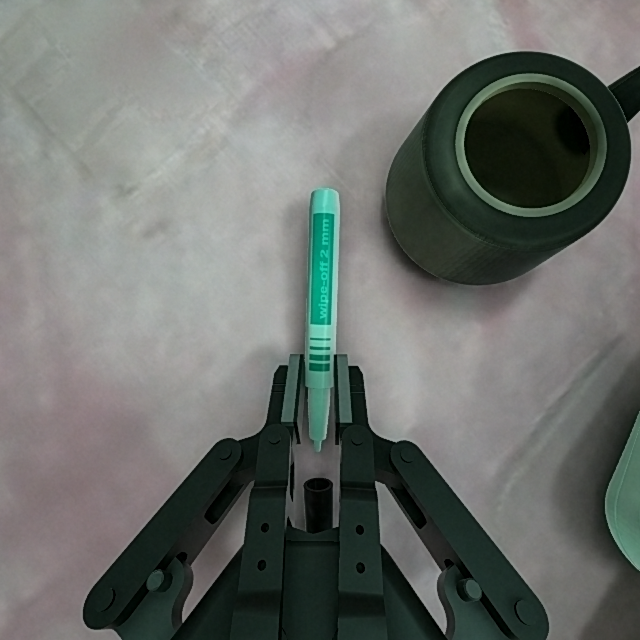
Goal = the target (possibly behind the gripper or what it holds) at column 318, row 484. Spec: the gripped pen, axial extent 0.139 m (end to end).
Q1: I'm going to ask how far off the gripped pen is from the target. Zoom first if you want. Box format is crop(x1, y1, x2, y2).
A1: crop(260, 380, 370, 490)
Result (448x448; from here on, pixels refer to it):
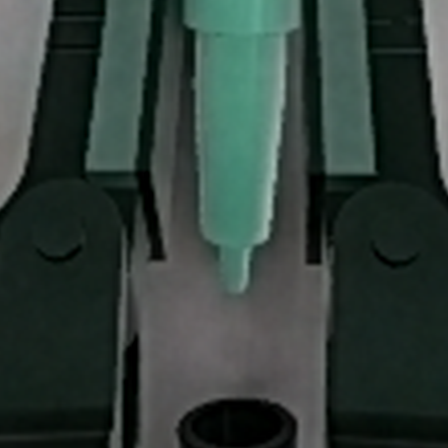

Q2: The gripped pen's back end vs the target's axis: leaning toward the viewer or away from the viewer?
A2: toward

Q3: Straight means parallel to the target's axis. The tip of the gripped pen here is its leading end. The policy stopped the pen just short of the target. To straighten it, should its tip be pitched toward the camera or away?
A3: Its tip should be pitched toward the camera.

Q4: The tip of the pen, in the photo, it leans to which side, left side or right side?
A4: left

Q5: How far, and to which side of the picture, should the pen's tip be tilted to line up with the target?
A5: 3° to the right

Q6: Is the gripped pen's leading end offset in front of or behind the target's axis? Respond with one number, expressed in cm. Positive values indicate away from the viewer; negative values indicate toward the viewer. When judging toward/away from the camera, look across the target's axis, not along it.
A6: 0.17

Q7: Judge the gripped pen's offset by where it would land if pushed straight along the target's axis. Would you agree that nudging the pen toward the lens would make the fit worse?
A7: No
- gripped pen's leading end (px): [233, 291]
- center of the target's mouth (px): [237, 425]
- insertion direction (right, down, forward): [0.02, 1.00, -0.05]
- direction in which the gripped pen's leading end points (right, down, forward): [-0.03, 1.00, 0.05]
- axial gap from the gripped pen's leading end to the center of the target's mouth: 1.67 cm
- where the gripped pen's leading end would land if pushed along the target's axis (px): [236, 418]
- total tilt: 7°
